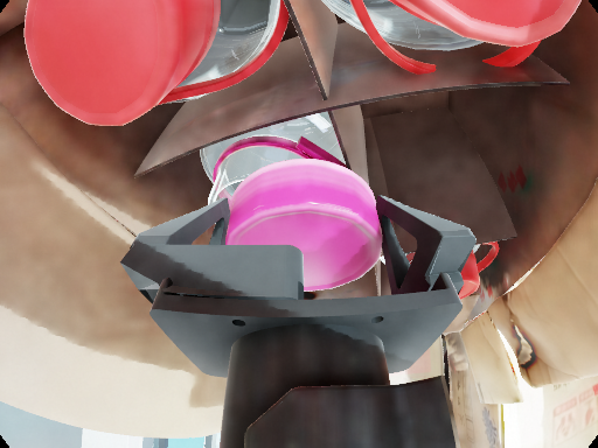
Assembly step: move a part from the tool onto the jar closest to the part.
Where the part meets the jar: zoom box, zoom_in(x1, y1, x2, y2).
zoom_in(170, 60, 490, 380)
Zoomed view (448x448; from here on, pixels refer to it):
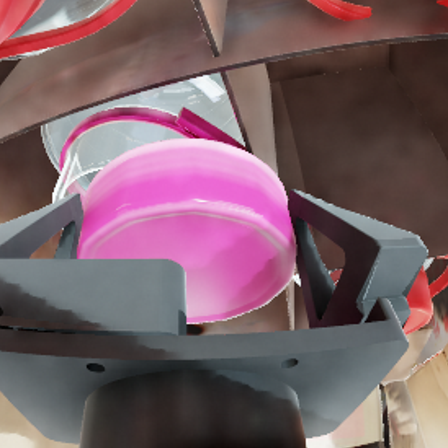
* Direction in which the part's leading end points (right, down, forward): [-0.01, -0.77, 0.64]
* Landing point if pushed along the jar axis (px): (187, 205)
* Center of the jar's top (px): (130, 221)
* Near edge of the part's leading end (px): (204, 138)

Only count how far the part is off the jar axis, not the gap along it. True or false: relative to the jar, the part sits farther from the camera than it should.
False

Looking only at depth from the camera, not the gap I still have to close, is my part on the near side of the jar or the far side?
It's on the near side.

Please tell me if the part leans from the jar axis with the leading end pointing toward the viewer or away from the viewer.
Away

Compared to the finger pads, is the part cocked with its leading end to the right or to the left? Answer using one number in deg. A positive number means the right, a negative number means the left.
0
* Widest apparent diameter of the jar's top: 161 px
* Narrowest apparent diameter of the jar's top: 94 px

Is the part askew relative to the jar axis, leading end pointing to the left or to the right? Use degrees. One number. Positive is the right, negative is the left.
-4

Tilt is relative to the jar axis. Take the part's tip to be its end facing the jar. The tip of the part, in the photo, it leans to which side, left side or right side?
left
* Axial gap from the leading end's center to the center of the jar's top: 11.3 mm
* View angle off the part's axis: 49 degrees

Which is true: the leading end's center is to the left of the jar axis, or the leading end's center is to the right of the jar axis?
Right

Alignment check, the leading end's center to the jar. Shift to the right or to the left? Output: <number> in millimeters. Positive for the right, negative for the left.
-31.1
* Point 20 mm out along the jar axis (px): (125, 249)
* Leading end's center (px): (185, 221)
